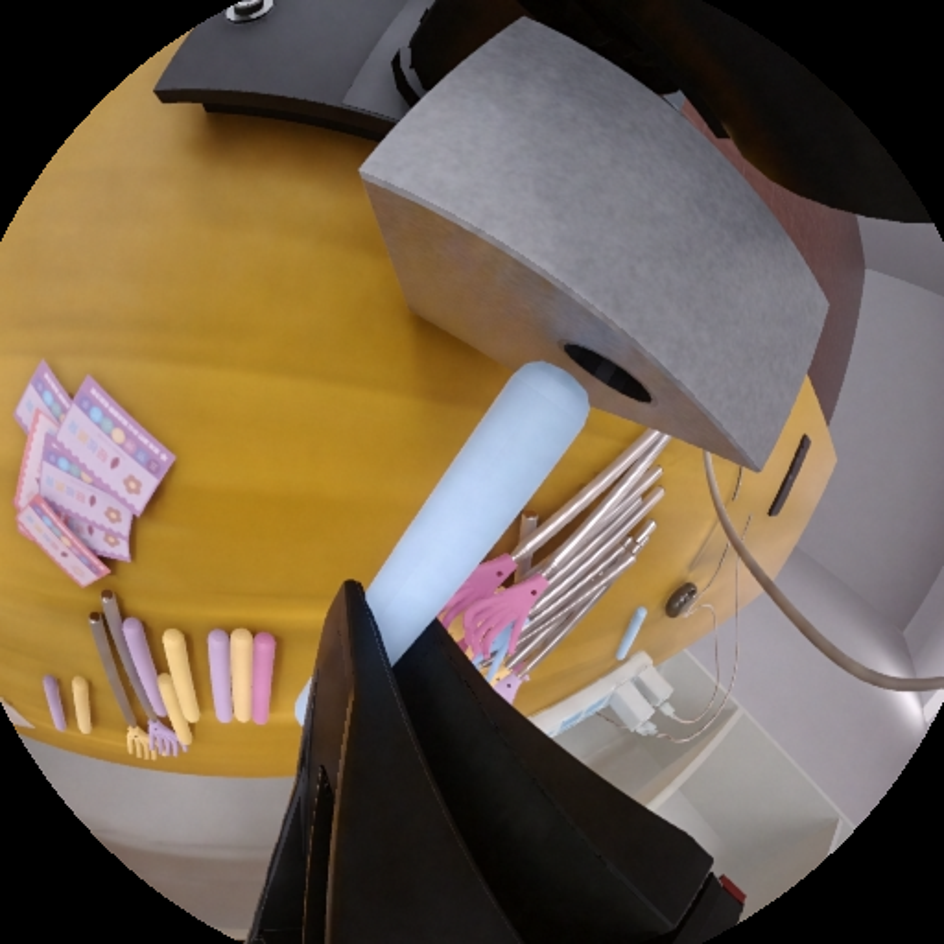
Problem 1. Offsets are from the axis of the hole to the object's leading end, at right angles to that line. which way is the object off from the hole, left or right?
left
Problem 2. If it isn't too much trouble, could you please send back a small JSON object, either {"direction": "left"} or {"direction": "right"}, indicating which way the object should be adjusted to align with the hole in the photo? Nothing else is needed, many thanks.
{"direction": "right"}
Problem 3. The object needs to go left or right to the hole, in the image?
Right
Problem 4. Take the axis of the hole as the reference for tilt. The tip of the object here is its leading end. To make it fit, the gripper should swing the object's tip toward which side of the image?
Left
